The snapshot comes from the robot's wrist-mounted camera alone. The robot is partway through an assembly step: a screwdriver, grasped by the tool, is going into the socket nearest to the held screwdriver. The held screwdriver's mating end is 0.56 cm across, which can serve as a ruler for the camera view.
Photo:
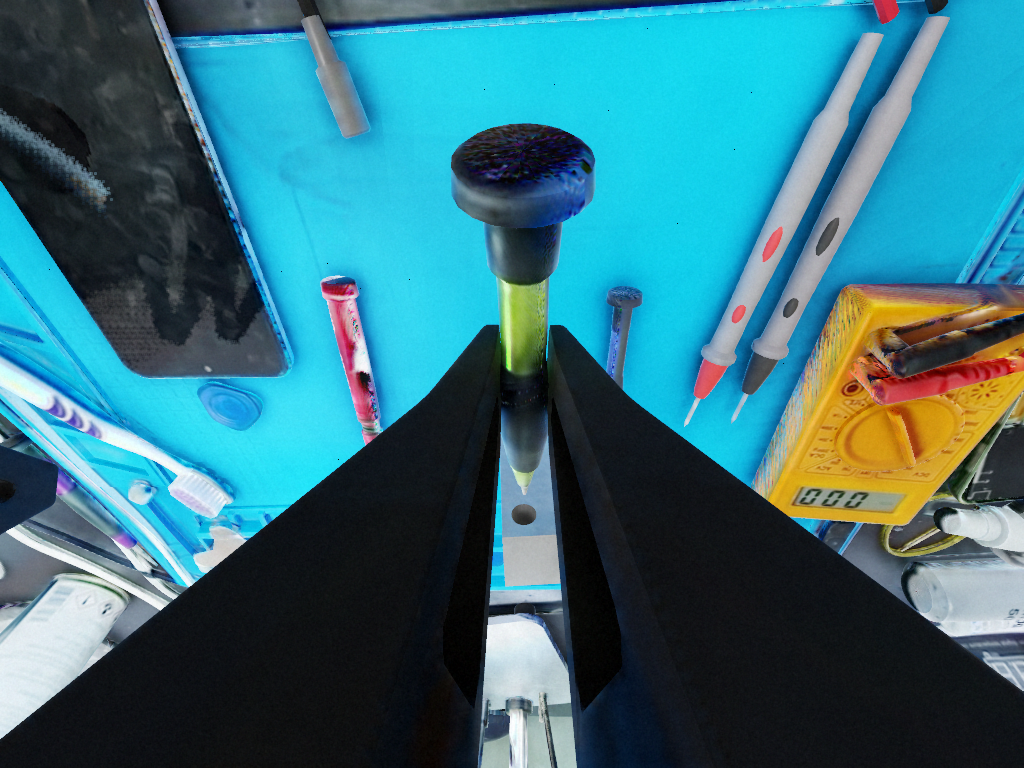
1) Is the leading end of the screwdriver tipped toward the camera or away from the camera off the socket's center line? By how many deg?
Away, 19.6°
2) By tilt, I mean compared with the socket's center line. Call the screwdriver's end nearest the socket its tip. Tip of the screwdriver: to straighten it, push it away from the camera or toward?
Toward
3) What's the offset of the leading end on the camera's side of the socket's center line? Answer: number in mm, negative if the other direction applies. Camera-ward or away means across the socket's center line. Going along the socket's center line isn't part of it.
0
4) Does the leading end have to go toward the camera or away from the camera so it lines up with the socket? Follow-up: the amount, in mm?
0 mm
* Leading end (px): [524, 493]
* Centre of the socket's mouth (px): [523, 514]
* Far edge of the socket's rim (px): [523, 503]
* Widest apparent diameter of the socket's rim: 25 px
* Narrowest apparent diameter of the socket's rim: 21 px
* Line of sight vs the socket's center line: 37.6°
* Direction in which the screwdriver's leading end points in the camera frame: [0.03, 0.58, 0.81]
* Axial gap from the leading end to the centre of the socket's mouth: 11 mm
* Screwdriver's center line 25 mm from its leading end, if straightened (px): [524, 437]
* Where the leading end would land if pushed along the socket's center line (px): [524, 515]
